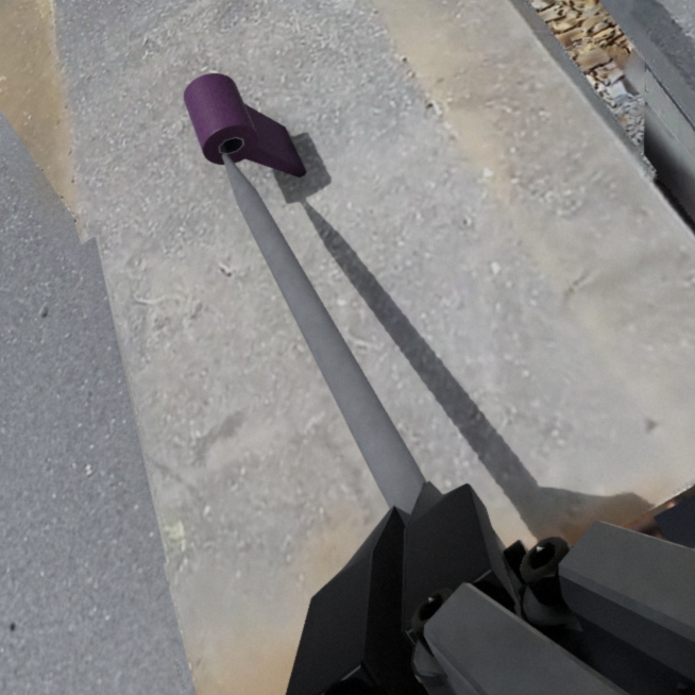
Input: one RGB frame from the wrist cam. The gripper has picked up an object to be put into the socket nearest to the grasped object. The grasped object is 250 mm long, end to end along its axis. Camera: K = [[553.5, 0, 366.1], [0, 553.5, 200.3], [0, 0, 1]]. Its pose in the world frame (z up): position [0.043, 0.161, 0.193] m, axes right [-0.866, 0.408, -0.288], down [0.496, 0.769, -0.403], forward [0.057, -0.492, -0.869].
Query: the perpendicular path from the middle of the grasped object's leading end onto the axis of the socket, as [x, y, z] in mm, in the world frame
[-4.0, 0.0, 1.1]
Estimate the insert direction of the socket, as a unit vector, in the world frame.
[0.00, -1.00, 0.00]
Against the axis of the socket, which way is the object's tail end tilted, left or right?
right
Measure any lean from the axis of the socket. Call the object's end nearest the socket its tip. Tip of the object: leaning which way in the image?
Left
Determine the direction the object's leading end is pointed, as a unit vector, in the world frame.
[0.13, -0.98, -0.17]
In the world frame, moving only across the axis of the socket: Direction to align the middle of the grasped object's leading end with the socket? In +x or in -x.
-x
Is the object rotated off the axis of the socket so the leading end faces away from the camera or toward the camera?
away
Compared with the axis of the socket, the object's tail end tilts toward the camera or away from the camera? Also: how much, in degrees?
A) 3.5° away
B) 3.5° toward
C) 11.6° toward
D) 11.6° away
C
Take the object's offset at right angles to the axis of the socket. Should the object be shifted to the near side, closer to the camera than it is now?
Yes
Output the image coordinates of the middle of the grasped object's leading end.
[224, 155]
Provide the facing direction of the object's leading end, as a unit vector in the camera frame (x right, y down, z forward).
[-0.47, -0.62, 0.64]
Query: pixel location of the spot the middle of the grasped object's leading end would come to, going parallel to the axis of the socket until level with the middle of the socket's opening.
[223, 152]
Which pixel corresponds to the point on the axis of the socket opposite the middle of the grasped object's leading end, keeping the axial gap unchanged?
[232, 148]
